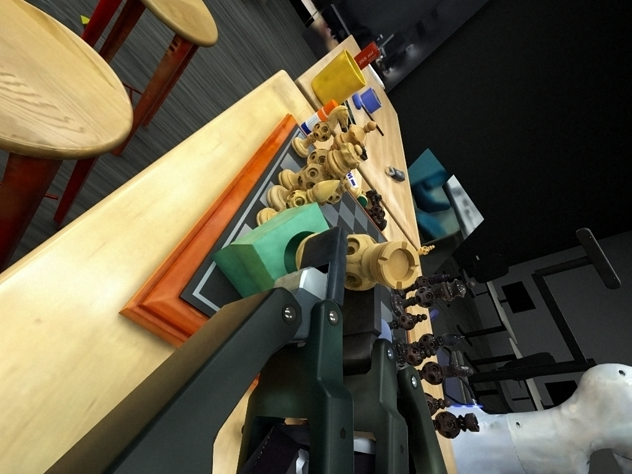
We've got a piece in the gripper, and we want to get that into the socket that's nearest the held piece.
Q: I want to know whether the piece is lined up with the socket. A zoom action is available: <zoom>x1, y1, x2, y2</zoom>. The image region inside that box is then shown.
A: <zoom>260, 110, 560, 410</zoom>
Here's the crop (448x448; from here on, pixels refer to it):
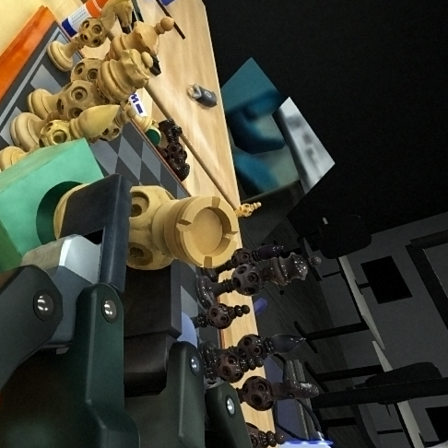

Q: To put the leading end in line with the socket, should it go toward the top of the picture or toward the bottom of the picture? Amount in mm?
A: Down, 0.1 mm

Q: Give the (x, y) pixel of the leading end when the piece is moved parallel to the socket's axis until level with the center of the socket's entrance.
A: (69,220)

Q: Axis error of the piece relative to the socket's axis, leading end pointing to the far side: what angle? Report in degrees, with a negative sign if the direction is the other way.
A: +11

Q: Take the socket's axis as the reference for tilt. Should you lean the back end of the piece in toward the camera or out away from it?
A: away

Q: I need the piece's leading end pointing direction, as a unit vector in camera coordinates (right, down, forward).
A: [-0.38, 0.05, 0.92]

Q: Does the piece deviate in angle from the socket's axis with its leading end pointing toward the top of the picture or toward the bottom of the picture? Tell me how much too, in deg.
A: Down, 1 degree

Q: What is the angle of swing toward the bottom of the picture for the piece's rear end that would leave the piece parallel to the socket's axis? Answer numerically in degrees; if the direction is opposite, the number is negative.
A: +1

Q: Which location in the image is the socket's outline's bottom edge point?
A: (68,260)

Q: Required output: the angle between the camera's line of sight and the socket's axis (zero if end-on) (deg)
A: 32 degrees

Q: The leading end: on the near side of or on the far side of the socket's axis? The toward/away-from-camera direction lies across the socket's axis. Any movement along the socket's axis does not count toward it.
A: Near side

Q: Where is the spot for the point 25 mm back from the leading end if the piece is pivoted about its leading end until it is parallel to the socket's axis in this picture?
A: (127,224)

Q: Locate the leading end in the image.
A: (87,221)
